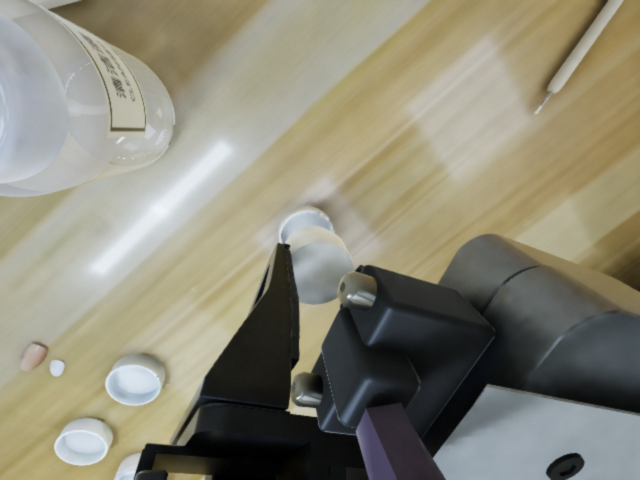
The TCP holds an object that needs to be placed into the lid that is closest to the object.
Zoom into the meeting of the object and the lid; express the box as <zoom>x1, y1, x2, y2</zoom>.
<zoom>230, 190, 370, 330</zoom>
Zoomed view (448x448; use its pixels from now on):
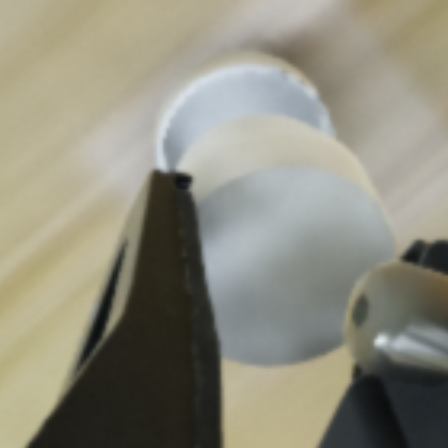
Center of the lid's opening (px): (247,152)
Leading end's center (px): (258,196)
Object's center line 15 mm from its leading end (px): (273,241)
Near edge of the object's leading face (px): (234,118)
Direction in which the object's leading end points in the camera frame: [-0.17, -0.42, 0.89]
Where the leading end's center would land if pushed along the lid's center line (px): (241,139)
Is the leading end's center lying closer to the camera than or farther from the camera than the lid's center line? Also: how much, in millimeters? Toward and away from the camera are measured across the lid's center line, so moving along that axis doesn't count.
3 mm closer
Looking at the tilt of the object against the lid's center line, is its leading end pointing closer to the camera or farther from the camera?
Closer
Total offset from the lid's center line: 3 mm
